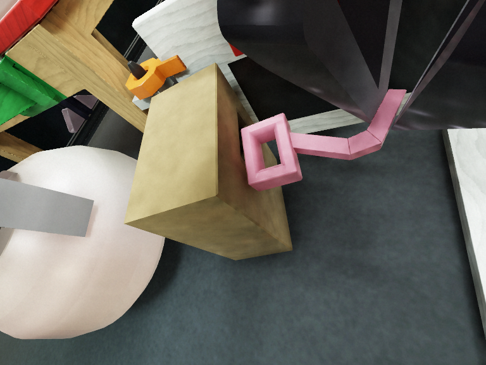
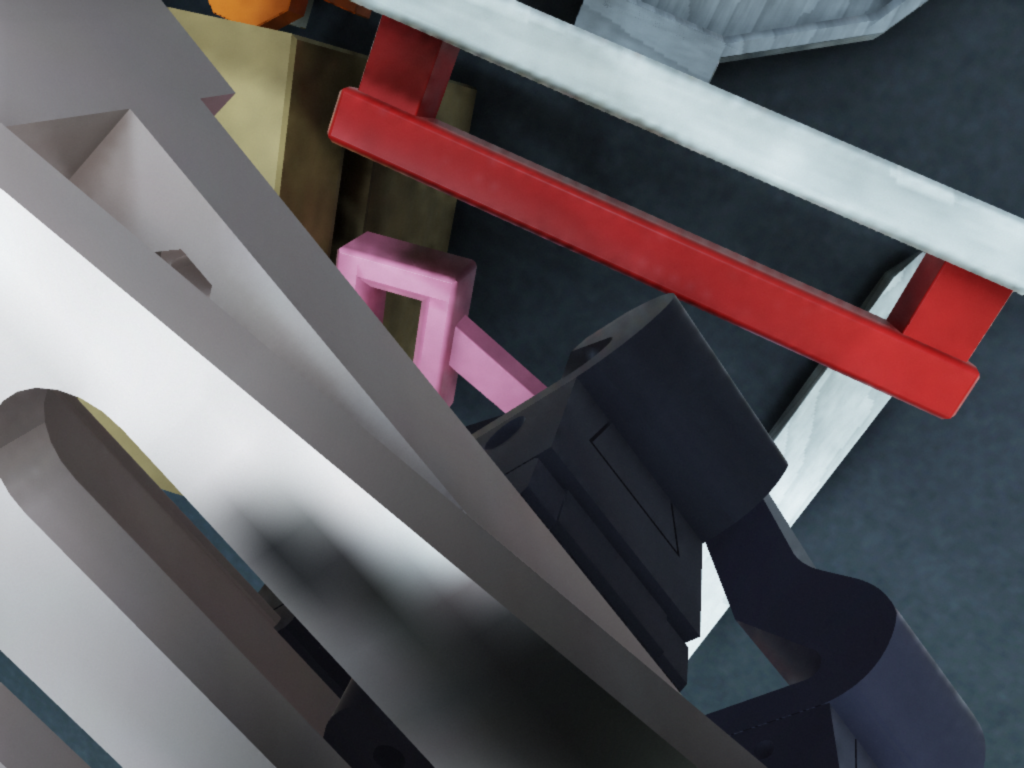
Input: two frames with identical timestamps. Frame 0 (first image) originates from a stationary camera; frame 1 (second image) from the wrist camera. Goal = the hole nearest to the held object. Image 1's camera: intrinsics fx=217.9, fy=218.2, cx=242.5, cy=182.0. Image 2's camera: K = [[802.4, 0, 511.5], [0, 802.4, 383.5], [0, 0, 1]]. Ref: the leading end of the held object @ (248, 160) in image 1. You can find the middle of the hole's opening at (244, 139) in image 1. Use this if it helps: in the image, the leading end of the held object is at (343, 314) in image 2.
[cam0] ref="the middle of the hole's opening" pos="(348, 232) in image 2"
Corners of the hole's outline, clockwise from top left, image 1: (237, 110), (247, 126), (252, 170), (240, 156)
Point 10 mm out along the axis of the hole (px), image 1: (262, 132)
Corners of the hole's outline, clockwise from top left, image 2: (345, 144), (375, 145), (351, 309), (321, 322)
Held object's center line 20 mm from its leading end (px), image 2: (445, 344)
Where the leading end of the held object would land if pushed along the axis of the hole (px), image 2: (334, 312)
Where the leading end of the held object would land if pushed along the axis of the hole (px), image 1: (245, 161)

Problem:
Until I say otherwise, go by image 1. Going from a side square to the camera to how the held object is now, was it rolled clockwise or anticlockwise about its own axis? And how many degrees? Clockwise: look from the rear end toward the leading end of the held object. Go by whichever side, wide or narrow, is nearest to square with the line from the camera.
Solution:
29° clockwise

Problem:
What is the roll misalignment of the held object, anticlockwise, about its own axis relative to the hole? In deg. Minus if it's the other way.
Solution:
9

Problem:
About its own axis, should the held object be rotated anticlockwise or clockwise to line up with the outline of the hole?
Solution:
Clockwise

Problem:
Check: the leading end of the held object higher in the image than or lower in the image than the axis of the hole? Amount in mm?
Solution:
10 mm lower

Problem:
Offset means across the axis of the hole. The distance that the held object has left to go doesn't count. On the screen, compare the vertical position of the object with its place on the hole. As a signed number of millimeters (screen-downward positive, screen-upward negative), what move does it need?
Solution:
-10 mm

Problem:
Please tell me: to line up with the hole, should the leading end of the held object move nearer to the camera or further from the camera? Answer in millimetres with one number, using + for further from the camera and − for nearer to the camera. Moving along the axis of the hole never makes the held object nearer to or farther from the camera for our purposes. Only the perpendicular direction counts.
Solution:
11

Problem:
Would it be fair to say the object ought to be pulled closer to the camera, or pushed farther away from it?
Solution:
pushed

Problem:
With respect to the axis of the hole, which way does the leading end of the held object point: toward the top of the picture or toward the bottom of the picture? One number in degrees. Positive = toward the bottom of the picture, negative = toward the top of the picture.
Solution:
-1

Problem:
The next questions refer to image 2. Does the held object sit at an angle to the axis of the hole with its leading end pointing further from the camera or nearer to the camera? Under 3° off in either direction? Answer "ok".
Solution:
ok

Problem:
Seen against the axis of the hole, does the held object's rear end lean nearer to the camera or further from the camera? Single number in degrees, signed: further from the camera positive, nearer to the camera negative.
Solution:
1
